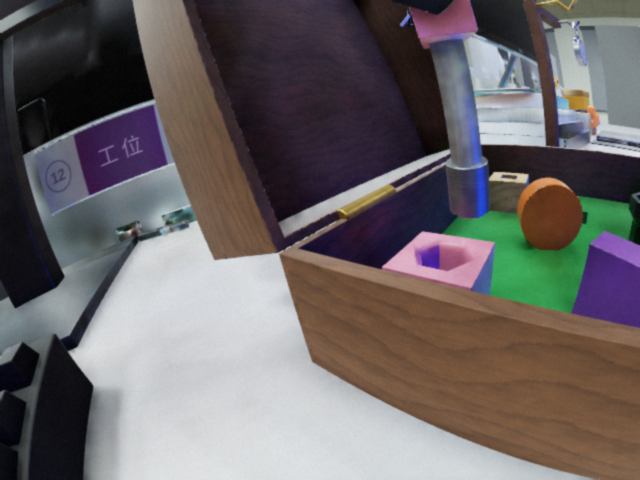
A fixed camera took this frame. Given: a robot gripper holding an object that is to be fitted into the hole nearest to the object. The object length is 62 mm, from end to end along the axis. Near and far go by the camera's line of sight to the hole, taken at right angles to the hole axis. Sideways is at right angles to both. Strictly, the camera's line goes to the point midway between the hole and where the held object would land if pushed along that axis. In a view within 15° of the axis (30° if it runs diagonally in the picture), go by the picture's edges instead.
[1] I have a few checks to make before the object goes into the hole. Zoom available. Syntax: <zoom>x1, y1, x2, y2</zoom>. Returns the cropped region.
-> <zoom>340, 60, 610, 330</zoom>
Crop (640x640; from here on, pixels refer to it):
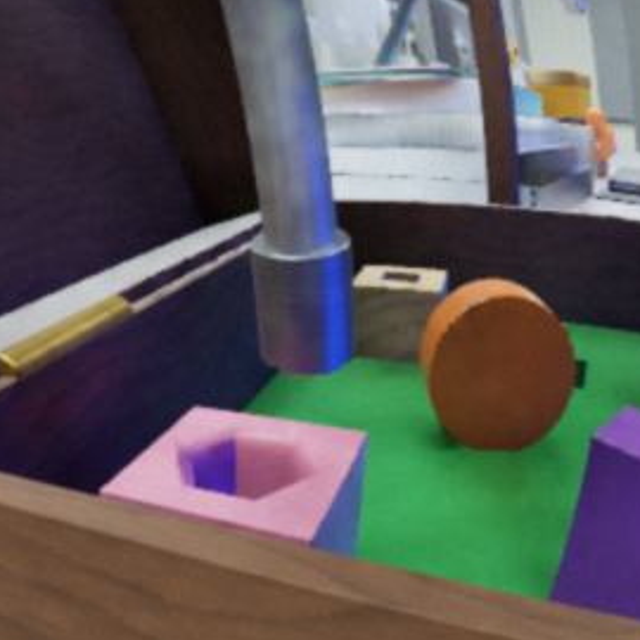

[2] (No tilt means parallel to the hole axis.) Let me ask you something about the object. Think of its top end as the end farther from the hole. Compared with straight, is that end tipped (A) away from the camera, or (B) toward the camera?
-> B

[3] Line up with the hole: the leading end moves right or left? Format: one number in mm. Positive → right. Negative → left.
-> -8

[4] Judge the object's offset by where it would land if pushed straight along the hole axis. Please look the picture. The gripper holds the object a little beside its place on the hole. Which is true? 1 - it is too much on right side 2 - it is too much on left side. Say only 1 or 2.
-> 1

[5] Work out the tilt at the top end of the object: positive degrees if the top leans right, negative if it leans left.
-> -1.8°

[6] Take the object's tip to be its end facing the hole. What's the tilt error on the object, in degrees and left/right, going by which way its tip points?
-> 1.8° right

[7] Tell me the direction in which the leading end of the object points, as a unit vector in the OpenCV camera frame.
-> [0.29, 0.83, 0.48]

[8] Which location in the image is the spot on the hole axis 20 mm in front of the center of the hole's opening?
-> [237, 297]

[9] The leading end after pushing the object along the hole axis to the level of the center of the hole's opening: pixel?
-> [306, 447]
